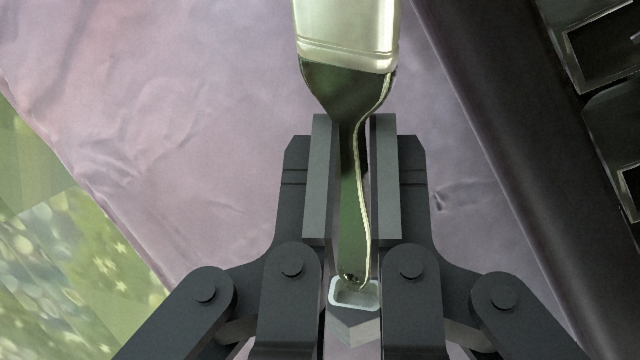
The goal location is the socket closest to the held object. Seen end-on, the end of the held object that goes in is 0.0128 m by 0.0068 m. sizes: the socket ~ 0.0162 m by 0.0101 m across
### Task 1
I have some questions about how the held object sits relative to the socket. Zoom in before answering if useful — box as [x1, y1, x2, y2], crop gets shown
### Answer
[300, 220, 420, 340]
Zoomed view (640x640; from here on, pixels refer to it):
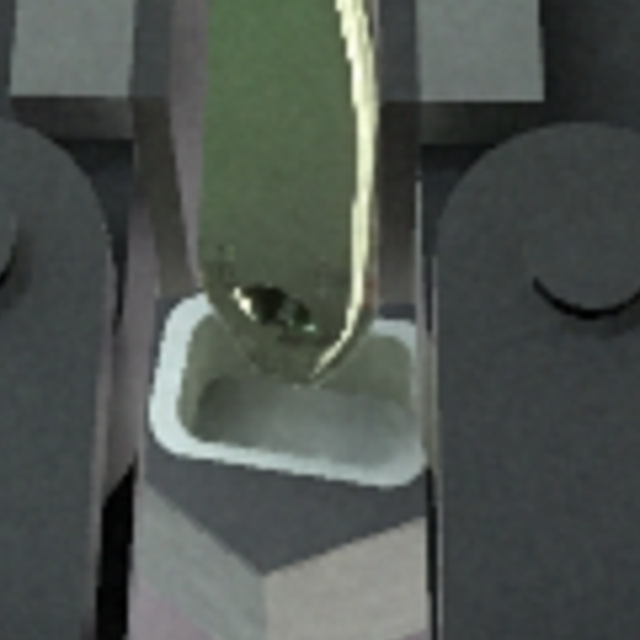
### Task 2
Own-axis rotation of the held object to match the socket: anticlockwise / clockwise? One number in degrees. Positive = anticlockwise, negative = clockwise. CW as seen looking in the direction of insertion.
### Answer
11
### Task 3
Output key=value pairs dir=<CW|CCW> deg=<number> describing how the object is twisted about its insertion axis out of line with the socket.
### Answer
dir=CW deg=11
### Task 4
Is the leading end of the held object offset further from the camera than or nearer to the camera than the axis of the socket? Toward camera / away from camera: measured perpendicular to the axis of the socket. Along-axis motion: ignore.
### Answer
Further
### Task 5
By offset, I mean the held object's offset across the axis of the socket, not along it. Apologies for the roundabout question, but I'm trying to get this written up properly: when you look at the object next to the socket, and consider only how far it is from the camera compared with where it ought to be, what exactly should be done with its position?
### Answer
Move it closer to the camera
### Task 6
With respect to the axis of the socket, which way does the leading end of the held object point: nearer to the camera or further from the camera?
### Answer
Nearer
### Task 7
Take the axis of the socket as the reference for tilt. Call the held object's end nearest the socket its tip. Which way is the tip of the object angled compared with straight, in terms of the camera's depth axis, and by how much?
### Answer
Toward the camera, 5°
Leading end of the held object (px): (297, 347)
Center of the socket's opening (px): (295, 387)
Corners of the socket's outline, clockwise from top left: (195, 306), (418, 339), (399, 472), (170, 436)
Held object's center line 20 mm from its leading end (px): (290, 196)
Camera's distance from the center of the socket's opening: 21.1 cm
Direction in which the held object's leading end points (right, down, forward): [0.07, 0.64, 0.77]
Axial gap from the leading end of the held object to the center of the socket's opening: 2 mm
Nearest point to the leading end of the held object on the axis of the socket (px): (295, 373)
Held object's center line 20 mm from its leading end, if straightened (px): (292, 219)
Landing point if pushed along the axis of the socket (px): (297, 361)
